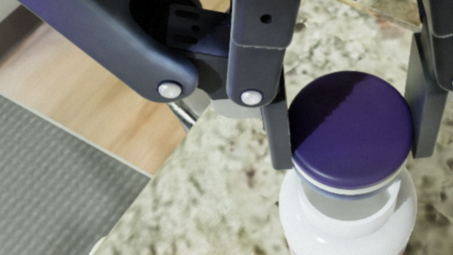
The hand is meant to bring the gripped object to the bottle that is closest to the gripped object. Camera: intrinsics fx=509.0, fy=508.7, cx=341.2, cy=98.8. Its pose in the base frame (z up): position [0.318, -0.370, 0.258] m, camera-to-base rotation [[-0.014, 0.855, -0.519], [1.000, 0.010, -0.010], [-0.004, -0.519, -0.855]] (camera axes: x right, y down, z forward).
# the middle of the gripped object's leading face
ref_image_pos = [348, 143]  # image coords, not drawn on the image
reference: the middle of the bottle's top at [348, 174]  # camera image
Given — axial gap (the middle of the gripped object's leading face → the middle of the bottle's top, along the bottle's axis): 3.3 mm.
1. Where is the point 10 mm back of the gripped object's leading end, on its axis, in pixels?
[349, 129]
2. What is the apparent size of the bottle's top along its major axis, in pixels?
105
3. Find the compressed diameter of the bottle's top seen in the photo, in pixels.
97
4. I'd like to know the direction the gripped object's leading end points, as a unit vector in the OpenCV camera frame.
[-0.02, 0.51, 0.86]
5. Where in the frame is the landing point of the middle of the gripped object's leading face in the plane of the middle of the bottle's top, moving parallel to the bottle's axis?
[348, 147]
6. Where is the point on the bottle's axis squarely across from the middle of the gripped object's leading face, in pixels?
[348, 170]
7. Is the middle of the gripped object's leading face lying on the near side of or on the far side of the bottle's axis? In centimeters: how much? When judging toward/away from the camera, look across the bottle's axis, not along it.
0.97 cm to the far side
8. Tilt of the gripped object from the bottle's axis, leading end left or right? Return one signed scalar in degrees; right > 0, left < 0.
-1
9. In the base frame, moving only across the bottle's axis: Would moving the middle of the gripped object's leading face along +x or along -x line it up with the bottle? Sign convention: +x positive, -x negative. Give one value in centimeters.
0.97
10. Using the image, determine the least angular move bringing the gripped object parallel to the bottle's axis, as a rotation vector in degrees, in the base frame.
[1, -1, 0]
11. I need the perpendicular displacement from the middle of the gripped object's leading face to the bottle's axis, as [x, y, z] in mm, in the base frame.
[9.7, 0.0, 0.0]
